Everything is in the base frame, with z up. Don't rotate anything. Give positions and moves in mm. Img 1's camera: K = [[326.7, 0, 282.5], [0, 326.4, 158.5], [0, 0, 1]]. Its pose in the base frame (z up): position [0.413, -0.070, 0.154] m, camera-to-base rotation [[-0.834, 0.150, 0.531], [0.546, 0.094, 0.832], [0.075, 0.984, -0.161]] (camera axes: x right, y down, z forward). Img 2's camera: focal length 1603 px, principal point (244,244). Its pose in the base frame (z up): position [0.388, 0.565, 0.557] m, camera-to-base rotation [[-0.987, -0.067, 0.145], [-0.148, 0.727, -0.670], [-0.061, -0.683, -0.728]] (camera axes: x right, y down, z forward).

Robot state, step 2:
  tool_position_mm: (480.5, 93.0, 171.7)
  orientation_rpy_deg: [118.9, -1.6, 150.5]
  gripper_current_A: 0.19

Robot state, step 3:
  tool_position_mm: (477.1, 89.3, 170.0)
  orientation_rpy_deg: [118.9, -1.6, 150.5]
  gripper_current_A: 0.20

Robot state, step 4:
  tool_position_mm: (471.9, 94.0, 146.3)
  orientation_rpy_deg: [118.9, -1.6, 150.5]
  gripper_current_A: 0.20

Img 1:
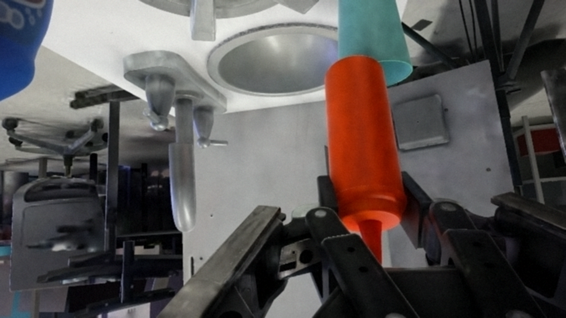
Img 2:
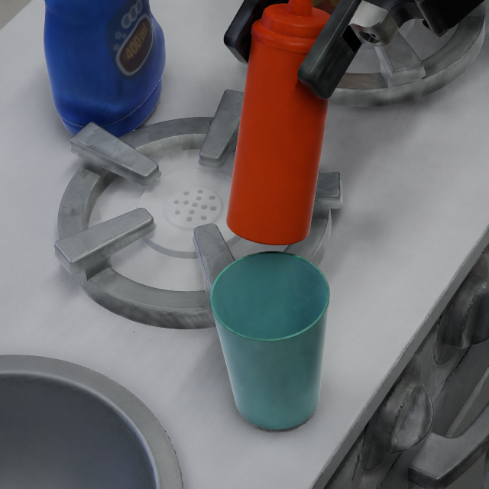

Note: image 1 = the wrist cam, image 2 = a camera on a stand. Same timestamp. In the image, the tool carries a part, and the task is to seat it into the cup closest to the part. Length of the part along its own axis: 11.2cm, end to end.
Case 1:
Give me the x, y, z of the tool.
(471.9, 94.0, 146.3)
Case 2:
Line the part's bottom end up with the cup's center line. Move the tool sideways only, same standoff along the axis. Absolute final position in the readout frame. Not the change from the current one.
(467.3, 123.3, 146.3)
